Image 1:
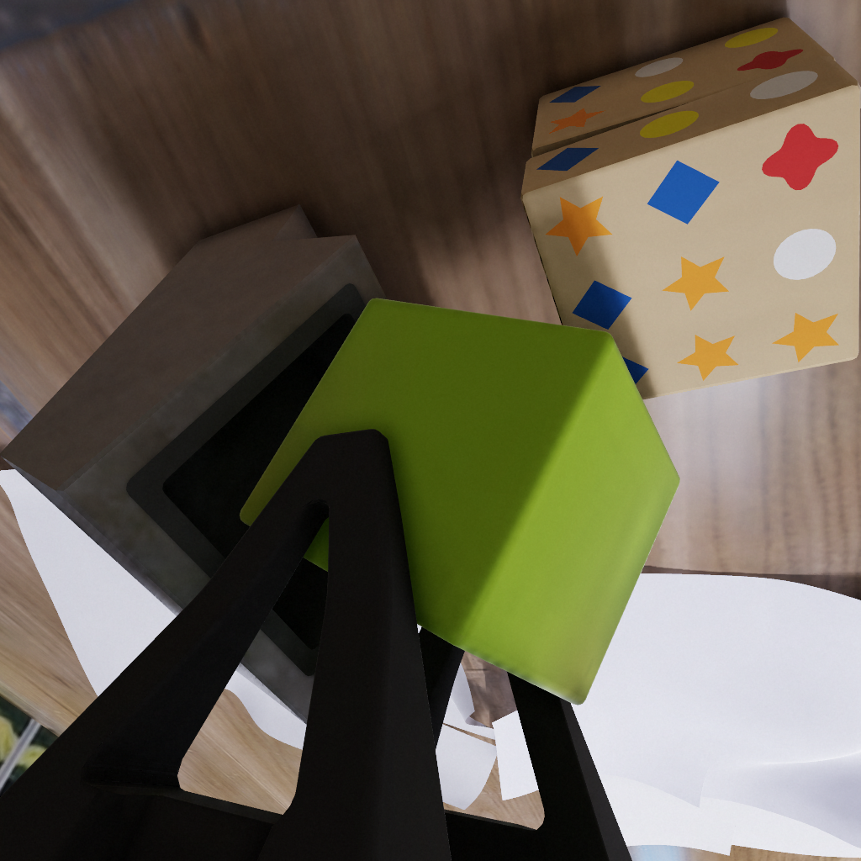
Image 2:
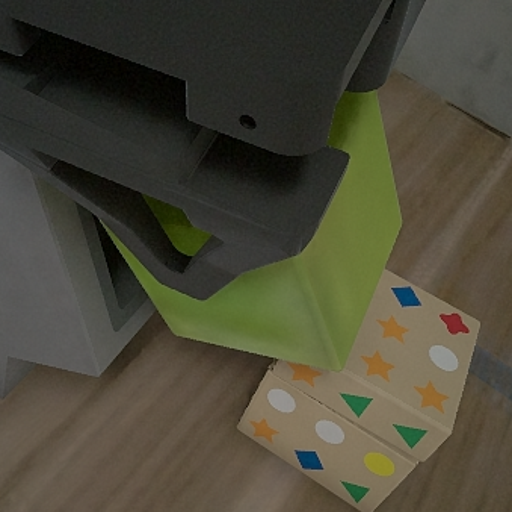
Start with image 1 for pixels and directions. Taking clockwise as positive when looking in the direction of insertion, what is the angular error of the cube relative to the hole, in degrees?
-18°

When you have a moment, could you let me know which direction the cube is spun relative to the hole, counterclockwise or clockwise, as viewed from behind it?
Counterclockwise

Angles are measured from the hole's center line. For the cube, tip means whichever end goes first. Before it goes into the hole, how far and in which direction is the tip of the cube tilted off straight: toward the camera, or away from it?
3° toward the camera

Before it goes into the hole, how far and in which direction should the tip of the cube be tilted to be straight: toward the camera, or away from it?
3° away from the camera

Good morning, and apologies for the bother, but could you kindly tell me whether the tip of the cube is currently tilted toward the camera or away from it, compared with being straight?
Toward

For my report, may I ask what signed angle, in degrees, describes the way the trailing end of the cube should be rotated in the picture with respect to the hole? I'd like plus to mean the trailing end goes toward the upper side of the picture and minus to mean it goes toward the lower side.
+4°

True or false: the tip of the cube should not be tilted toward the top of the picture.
True

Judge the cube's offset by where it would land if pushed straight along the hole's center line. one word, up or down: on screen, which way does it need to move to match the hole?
down

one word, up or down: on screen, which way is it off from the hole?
up

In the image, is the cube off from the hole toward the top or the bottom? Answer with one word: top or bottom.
top

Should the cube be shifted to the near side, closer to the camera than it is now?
Yes

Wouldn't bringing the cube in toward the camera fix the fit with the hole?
Yes

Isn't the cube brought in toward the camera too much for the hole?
No
